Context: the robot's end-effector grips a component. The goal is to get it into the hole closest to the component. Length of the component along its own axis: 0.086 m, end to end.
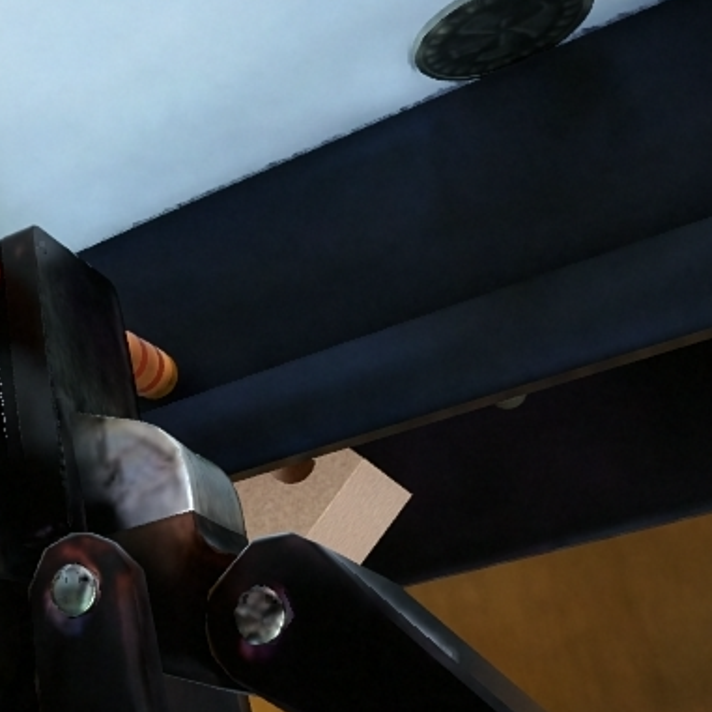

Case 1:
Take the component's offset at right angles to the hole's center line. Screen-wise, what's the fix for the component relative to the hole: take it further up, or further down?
Take it further down on the screen.

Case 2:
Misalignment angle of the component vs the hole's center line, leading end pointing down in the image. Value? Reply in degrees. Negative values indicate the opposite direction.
-2
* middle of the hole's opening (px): [290, 458]
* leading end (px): [156, 376]
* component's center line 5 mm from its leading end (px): [142, 369]
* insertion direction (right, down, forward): [0.46, 0.31, 0.83]
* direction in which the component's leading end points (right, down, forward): [0.47, 0.28, 0.83]
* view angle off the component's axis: 27°
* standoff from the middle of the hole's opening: 65.3 mm
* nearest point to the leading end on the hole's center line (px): [165, 380]
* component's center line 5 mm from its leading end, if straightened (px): [143, 368]
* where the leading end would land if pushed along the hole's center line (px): [282, 454]
